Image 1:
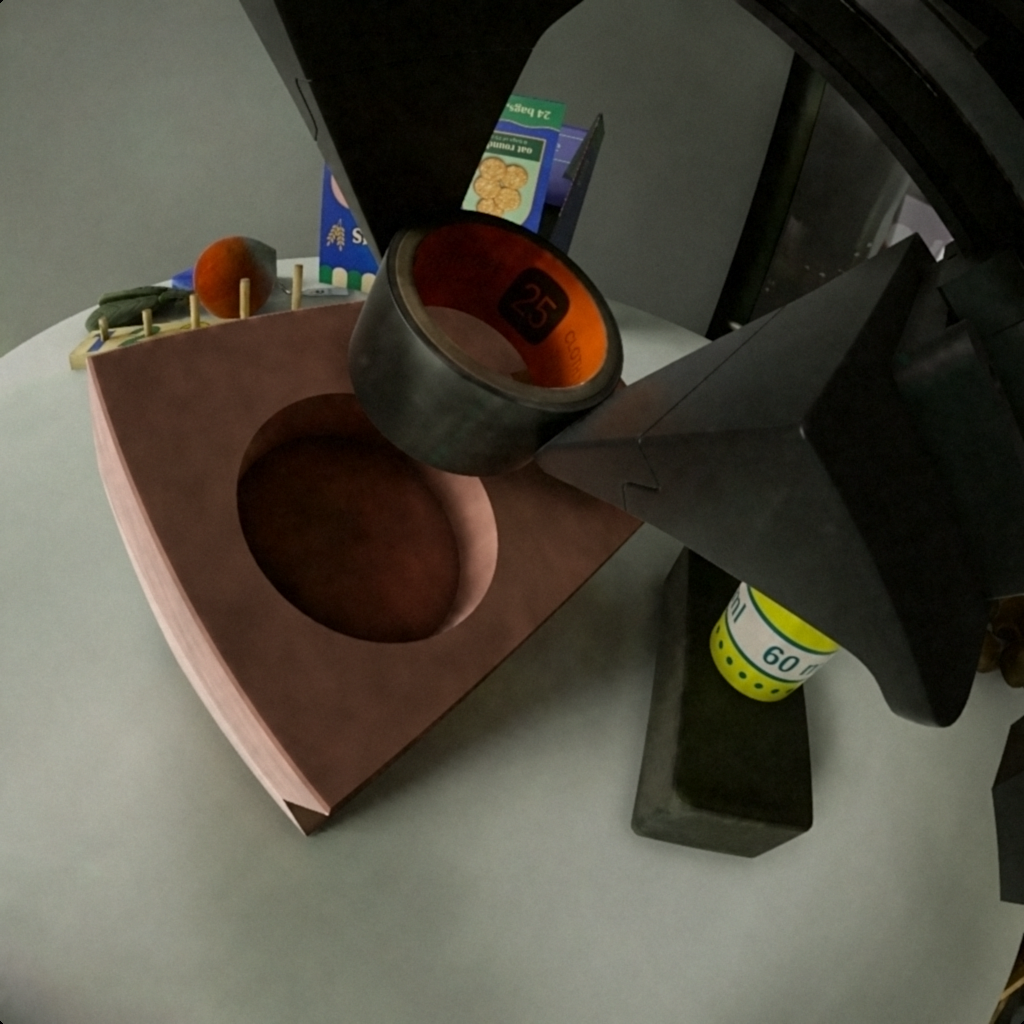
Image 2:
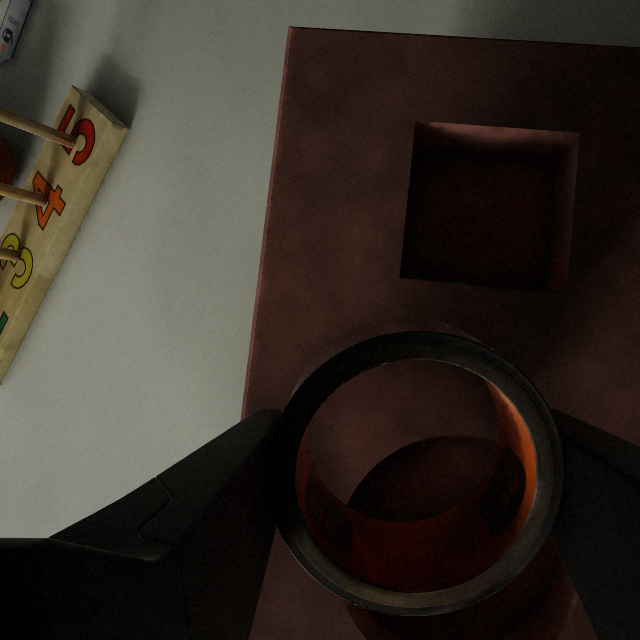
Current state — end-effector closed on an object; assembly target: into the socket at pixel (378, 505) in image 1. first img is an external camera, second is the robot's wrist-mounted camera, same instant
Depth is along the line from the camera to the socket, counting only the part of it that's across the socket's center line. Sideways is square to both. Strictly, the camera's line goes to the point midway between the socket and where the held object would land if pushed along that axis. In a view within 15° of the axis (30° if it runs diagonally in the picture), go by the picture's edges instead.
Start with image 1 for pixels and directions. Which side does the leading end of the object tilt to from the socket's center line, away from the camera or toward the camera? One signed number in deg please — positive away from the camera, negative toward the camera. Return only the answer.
+11
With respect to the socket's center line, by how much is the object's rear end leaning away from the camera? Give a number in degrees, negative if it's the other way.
-11
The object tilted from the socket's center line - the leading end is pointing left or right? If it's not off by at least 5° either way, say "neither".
neither
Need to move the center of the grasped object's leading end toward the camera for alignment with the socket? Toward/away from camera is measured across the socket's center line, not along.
yes
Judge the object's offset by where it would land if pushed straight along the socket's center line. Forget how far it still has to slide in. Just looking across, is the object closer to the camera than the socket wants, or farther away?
farther away
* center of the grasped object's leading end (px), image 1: x=457, y=376
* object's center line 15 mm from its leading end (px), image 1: x=491, y=333
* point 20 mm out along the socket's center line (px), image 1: x=427, y=445
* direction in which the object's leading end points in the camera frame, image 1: [-0.49, 0.33, 0.81]
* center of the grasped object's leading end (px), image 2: x=402, y=431
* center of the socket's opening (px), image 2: x=457, y=557
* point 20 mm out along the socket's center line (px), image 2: x=474, y=591
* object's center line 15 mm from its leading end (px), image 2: x=410, y=456
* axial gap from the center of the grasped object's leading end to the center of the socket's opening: 0.0115 m
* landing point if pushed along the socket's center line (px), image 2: x=399, y=426
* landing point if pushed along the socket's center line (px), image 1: x=431, y=408
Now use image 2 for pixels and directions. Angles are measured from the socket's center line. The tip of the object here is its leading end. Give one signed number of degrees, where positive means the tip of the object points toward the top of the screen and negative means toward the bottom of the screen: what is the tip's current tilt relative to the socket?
11
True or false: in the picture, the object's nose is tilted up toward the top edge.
True
